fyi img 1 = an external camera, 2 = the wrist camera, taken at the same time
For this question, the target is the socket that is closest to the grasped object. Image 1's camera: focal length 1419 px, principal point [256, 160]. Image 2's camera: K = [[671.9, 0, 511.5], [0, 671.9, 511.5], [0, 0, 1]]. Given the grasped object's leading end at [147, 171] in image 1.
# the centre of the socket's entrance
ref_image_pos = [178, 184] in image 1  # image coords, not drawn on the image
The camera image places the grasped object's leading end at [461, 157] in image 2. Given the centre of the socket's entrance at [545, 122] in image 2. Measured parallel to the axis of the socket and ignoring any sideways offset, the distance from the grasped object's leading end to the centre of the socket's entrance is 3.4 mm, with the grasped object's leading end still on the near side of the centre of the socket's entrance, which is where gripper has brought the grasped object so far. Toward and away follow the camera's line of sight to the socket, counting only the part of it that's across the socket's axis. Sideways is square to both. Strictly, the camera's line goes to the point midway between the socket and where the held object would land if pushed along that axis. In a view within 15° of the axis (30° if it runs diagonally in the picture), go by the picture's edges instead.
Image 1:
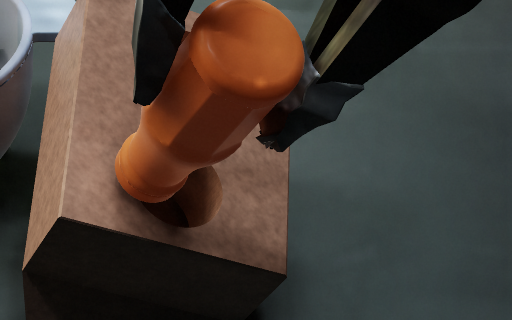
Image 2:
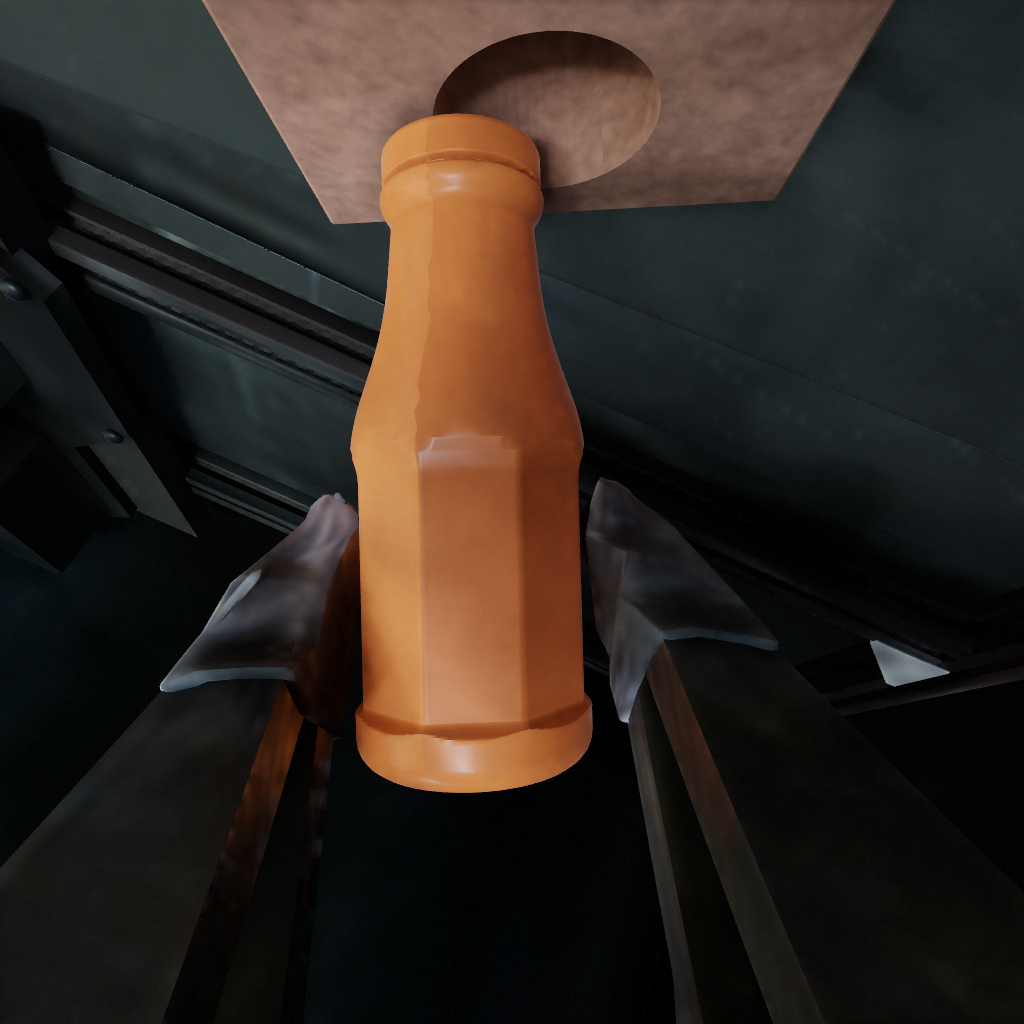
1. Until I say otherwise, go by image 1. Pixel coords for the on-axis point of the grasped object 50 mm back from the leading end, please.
[214, 91]
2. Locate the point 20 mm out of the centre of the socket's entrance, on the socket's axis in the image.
[205, 149]
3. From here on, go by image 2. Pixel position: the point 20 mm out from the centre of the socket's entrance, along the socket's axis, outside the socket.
[551, 274]
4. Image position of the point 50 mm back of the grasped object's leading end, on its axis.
[471, 549]
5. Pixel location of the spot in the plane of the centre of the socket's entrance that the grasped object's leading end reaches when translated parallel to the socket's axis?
[460, 132]
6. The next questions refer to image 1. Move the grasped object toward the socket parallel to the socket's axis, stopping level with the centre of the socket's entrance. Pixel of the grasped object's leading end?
[142, 177]
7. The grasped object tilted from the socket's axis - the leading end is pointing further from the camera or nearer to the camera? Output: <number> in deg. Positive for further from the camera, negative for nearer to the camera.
5.1
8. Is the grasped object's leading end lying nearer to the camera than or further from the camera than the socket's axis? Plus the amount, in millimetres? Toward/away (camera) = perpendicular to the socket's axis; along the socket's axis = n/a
Nearer, 5.7 mm
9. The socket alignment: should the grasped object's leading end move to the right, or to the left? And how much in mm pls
Right, 9.3 mm
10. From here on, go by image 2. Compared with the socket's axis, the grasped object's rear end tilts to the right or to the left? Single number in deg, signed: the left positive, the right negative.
0.3
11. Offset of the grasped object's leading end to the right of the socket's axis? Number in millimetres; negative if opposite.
-10.9
